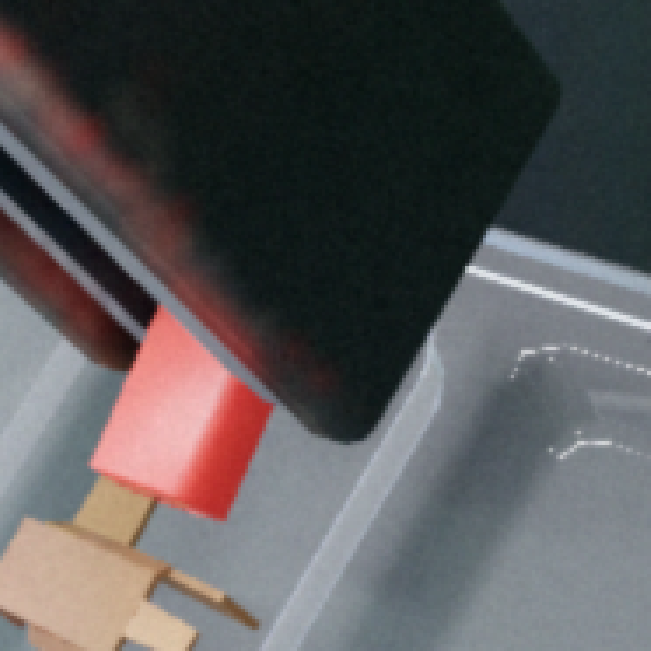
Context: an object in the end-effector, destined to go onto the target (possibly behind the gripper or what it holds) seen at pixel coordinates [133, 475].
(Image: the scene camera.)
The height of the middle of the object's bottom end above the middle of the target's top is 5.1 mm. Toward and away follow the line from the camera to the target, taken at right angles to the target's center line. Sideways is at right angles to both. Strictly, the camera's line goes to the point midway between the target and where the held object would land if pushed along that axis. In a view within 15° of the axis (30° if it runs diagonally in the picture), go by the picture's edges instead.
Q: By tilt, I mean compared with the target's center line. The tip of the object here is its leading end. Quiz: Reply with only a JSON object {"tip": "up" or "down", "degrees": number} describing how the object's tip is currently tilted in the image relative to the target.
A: {"tip": "up", "degrees": 7}
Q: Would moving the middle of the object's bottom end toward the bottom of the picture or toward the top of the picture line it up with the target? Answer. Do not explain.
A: down
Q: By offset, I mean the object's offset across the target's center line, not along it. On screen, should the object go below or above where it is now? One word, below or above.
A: below
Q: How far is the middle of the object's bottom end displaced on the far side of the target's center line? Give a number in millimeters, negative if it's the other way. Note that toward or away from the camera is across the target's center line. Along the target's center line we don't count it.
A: -7.5
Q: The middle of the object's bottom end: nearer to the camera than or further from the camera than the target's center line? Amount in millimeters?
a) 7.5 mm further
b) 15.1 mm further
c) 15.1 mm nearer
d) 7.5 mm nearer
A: d
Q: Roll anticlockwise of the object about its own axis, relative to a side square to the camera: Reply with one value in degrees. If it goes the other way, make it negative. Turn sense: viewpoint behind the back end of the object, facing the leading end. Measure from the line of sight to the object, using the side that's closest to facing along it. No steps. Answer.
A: 10
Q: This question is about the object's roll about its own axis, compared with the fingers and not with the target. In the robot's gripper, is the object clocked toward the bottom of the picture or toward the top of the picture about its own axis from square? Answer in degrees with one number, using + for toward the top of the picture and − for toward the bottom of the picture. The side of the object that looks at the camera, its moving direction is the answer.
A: 0
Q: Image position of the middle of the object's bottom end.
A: [223, 414]
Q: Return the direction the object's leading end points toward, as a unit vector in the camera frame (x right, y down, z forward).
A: [0.69, 0.45, 0.56]
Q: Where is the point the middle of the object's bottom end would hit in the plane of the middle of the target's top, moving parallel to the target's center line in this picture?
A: [275, 458]
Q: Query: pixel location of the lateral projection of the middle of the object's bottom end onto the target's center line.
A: [81, 432]
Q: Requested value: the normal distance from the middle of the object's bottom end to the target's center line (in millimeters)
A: 9.4 mm
